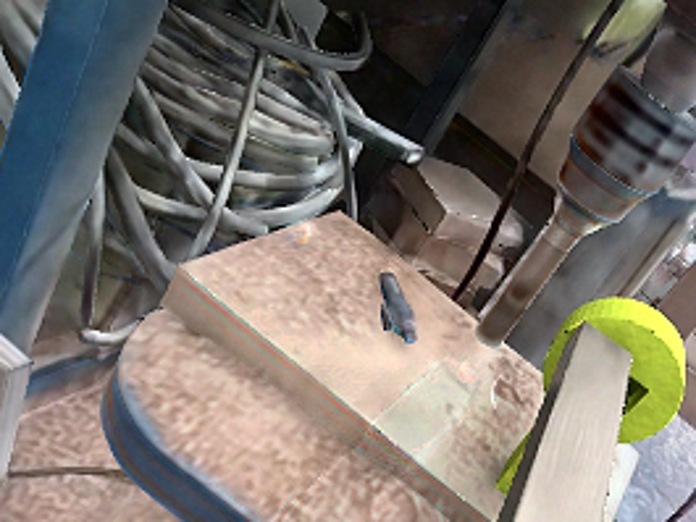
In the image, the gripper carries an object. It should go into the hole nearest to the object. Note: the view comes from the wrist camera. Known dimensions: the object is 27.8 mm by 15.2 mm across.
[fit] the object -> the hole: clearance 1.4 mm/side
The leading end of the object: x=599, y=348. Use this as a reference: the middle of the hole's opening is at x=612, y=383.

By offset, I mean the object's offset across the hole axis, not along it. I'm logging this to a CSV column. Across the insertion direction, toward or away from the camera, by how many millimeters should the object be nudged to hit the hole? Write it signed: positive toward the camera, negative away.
-15.5
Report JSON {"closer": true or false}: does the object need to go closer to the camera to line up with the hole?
{"closer": false}
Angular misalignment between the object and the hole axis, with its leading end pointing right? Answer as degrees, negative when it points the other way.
-0.9
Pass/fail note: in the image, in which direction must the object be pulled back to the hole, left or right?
Right
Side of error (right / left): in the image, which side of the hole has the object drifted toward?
Left
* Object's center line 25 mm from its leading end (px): x=592, y=374
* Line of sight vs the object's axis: 26.4°
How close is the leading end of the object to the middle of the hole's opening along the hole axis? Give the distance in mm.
Hard to tell from this far: roughly 0 to 20 mm. A closer look would help.
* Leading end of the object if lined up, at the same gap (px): x=611, y=383
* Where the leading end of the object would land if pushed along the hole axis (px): x=599, y=348
